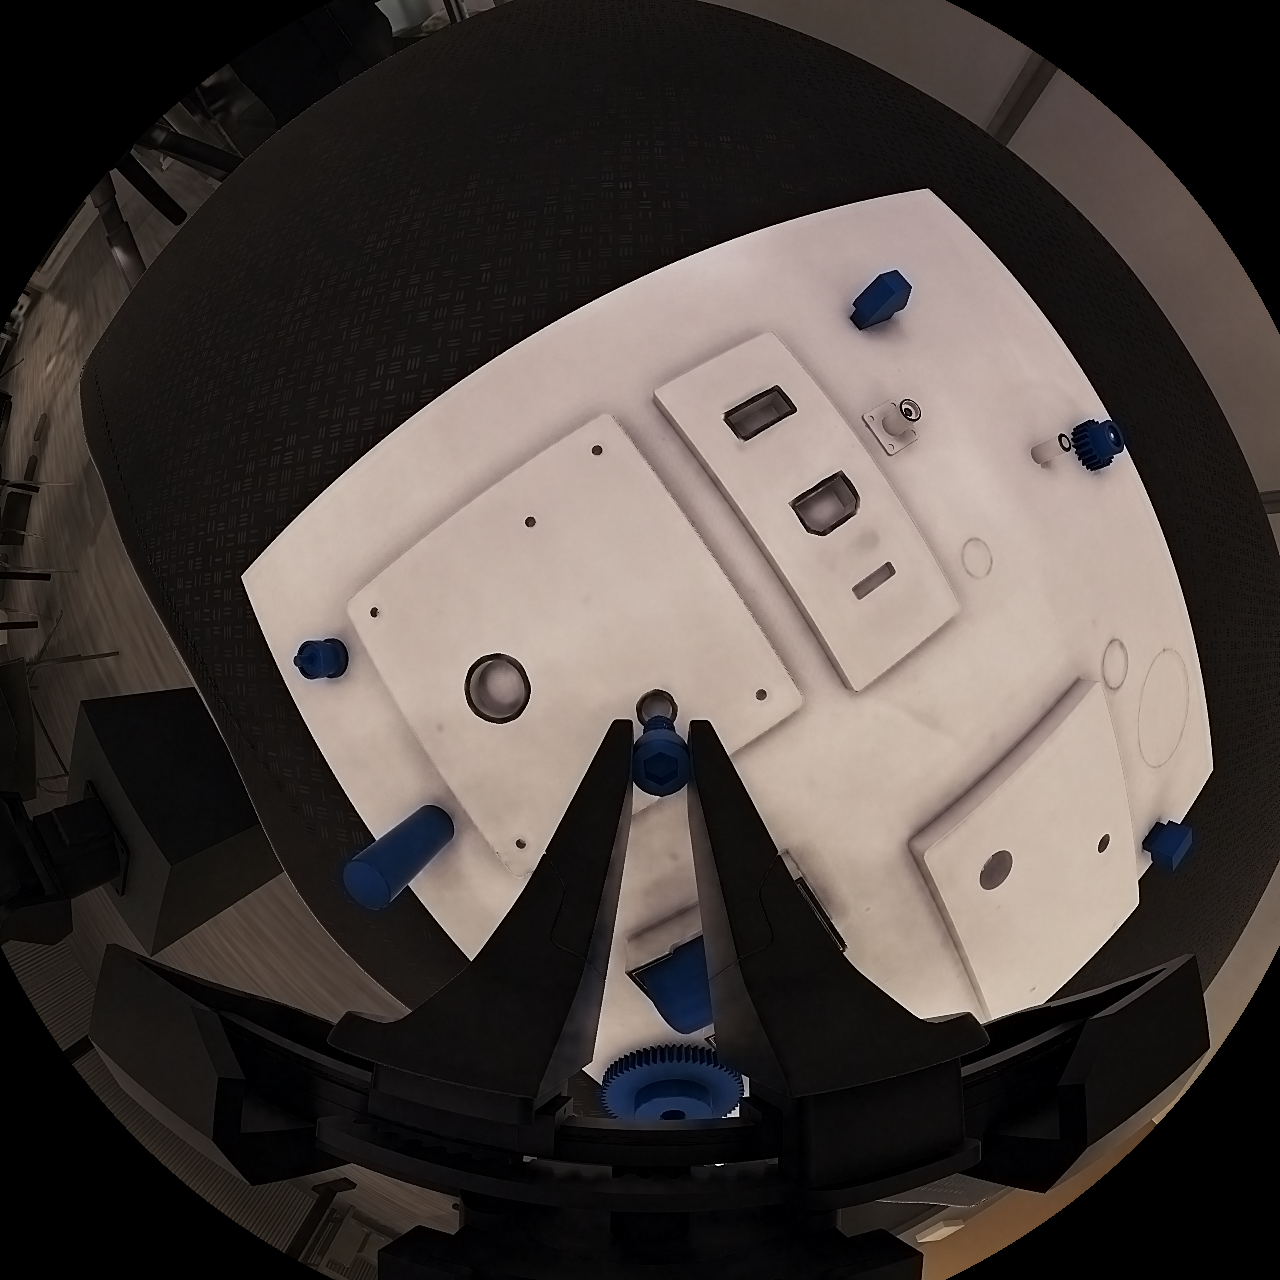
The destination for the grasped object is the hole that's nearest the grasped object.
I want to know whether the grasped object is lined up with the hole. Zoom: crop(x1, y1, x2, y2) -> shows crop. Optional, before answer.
crop(590, 680, 710, 800)
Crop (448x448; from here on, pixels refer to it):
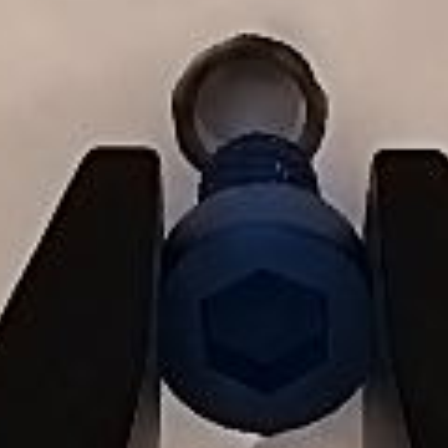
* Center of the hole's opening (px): [249, 114]
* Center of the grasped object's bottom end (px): [258, 187]
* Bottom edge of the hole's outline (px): [248, 170]
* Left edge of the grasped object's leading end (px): [198, 187]
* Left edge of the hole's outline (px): [192, 114]
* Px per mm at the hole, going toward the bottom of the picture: 12.4
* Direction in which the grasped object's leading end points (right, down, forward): [0.03, -0.11, 0.99]
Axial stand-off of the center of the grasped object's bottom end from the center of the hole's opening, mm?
Can't tell exactly from nearly end-on: roughly 7 to 23 mm. A look from the side would help.
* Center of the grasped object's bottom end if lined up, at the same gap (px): [251, 156]
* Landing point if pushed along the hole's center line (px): [255, 141]
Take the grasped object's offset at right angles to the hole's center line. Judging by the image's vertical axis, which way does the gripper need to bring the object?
Up
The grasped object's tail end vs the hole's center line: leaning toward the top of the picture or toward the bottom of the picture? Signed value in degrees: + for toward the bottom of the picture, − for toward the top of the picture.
5
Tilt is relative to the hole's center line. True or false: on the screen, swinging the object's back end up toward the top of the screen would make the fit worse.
False
